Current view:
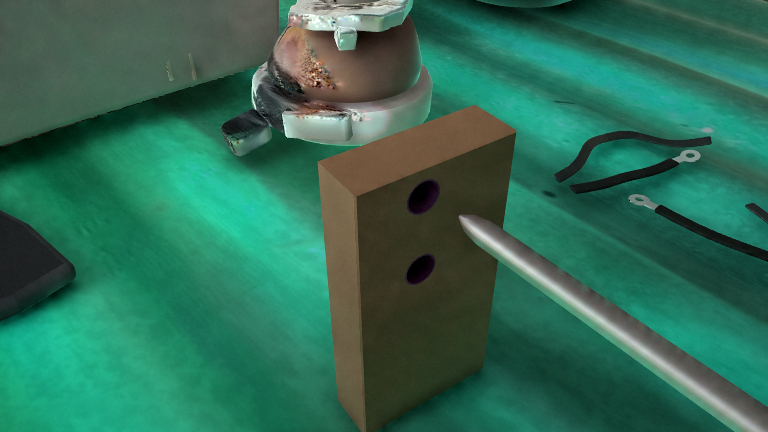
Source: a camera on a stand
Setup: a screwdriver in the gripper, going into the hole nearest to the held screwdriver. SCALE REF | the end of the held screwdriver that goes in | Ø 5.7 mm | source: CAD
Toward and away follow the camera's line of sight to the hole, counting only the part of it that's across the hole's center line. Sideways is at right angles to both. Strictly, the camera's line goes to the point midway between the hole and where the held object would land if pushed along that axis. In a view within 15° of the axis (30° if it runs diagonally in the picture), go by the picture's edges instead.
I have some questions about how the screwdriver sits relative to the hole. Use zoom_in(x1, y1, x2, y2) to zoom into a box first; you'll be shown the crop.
zoom_in(400, 140, 580, 320)
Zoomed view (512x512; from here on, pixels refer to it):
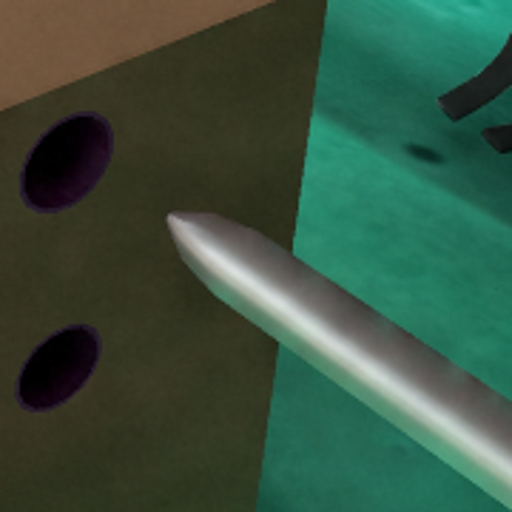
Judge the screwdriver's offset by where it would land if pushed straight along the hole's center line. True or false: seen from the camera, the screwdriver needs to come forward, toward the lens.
True
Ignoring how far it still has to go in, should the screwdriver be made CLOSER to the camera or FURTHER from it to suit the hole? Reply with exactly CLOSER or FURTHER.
CLOSER
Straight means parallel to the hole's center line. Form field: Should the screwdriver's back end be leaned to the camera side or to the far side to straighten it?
The back end should be leaned 5° to the far side.
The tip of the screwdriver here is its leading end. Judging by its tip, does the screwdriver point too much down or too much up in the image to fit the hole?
down
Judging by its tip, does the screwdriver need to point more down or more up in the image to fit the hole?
up
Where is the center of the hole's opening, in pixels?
(67,163)
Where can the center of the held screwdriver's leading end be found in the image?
(172,218)
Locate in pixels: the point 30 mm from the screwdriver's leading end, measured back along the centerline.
(461,420)
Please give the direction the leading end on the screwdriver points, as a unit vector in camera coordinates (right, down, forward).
[-0.55, -0.44, 0.71]
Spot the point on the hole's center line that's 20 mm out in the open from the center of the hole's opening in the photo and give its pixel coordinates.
(230,298)
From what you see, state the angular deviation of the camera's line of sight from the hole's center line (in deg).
51°
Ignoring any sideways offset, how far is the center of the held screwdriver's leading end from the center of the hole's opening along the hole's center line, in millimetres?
10 mm
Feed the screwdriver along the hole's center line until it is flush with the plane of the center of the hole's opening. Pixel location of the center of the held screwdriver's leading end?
(90,152)
